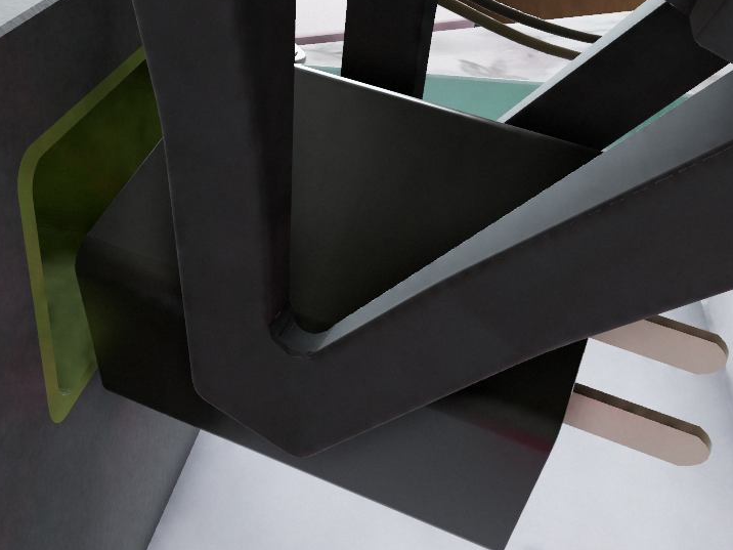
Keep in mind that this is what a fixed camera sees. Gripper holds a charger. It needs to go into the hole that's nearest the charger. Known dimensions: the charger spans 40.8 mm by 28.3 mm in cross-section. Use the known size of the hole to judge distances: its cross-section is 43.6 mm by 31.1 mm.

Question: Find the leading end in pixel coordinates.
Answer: (170, 215)

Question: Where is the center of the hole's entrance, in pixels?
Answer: (117, 208)

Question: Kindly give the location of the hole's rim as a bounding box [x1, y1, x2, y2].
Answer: [28, 41, 174, 407]

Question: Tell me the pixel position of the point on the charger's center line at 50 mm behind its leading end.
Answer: (557, 351)

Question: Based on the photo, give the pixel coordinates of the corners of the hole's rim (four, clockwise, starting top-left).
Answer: (28, 167), (164, 41), (174, 235), (61, 407)

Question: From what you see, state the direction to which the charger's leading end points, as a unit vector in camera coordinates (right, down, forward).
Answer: [-0.90, -0.32, 0.28]

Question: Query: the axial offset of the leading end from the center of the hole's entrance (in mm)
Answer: 7.1 mm

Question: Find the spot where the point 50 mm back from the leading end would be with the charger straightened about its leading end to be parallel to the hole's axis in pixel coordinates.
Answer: (576, 261)

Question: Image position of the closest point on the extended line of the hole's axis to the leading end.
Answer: (169, 214)

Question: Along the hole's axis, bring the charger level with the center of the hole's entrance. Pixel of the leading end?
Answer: (118, 209)

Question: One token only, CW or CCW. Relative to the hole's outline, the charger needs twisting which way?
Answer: CW

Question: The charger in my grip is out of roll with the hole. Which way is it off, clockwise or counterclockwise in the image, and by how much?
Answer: Counterclockwise, by 19°.

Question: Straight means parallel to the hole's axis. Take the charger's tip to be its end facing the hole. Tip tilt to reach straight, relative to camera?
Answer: 5° toward the camera.

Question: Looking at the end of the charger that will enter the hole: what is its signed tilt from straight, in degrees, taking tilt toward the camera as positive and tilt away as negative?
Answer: -5°

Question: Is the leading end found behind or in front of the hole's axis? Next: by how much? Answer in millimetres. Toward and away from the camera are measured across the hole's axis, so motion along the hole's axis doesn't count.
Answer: Behind, 0.5 mm

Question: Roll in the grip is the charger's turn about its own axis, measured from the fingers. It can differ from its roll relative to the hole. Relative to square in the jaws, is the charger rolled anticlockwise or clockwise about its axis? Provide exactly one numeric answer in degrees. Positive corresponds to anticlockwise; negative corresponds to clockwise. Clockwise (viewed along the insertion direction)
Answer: +19

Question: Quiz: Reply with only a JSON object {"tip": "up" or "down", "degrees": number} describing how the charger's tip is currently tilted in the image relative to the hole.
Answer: {"tip": "up", "degrees": 12}

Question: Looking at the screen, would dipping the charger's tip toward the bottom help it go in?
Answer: Yes
